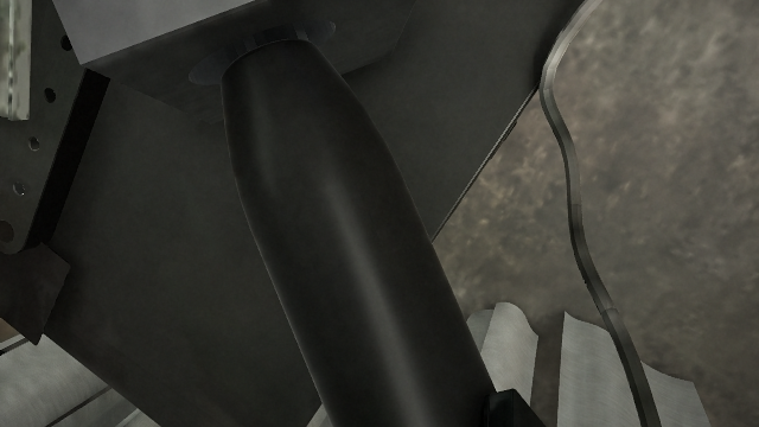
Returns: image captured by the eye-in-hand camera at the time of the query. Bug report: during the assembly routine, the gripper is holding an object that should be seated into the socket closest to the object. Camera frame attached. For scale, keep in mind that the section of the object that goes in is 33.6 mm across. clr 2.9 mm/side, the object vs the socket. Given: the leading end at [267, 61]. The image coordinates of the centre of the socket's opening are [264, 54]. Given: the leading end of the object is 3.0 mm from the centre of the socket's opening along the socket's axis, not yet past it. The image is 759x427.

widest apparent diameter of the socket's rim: 156 px
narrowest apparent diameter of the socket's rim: 40 px
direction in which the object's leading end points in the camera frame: [-0.39, -0.92, 0.04]
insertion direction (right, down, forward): [-0.36, -0.93, -0.09]
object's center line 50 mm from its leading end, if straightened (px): [342, 248]
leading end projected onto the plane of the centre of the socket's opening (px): [262, 49]
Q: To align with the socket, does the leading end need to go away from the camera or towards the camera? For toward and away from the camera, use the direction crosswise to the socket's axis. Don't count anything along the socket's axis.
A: away
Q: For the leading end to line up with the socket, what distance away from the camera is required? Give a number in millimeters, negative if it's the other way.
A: 5
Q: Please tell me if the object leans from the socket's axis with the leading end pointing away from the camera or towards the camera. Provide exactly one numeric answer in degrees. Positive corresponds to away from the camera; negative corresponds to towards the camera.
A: 7.4
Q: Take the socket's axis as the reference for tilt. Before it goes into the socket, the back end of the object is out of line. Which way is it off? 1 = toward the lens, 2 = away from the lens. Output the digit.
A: 1
